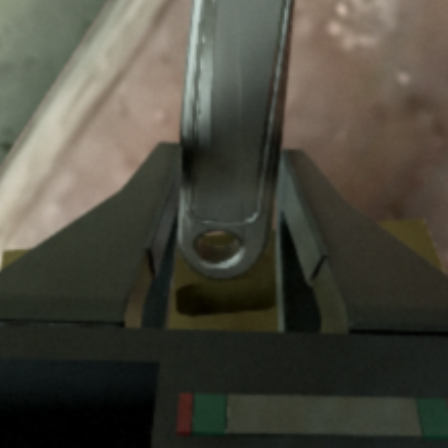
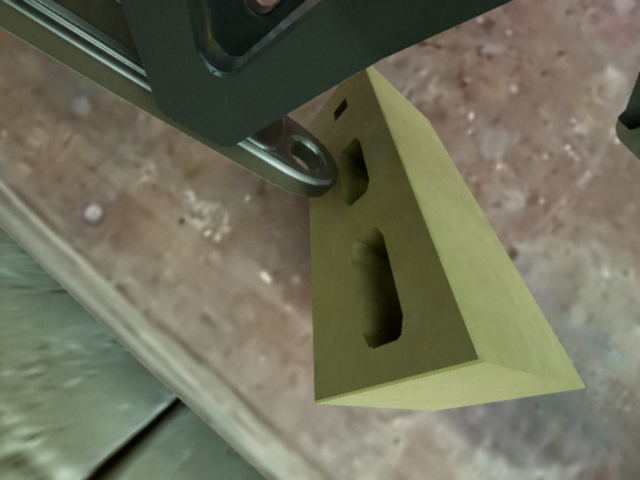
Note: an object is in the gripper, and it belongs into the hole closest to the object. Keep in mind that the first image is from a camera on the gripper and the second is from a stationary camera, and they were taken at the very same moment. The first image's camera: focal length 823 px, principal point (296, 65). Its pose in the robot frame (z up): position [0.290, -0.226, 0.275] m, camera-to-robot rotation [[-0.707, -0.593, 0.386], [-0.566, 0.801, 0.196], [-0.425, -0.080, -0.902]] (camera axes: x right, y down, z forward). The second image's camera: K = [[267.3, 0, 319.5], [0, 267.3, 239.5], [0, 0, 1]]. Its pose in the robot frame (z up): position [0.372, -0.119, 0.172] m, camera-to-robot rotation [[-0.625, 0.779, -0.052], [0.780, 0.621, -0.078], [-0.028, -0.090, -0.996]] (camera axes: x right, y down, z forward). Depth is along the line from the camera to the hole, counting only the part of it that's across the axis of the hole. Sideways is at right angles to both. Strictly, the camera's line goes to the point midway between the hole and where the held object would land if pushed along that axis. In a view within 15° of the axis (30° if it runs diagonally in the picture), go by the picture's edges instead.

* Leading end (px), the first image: (219, 274)
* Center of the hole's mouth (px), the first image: (228, 296)
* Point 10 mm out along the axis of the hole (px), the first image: (228, 268)
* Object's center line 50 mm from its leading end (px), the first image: (234, 112)
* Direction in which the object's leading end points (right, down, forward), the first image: [-0.12, 0.84, 0.53]
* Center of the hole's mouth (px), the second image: (351, 170)
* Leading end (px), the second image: (334, 181)
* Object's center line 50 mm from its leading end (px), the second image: (154, 67)
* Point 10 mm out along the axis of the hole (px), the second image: (325, 152)
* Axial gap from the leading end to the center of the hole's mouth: 2 mm
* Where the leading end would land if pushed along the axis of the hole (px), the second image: (340, 185)
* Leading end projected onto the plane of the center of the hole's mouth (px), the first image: (219, 281)

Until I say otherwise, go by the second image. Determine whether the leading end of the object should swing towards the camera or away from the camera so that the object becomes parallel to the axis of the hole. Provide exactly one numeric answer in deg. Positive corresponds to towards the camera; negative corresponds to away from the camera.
-4

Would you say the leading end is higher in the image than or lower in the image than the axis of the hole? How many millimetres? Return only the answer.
Lower, 5 mm

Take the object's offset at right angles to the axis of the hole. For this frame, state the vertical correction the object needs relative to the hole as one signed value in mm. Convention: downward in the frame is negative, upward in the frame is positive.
+5 mm

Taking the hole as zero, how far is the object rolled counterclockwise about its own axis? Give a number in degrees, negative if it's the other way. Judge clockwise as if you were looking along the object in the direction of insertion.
-5

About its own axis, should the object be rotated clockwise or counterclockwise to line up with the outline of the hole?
Counterclockwise

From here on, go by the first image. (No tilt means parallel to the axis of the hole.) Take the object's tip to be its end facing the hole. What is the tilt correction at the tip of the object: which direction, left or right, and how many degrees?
Right, 4°
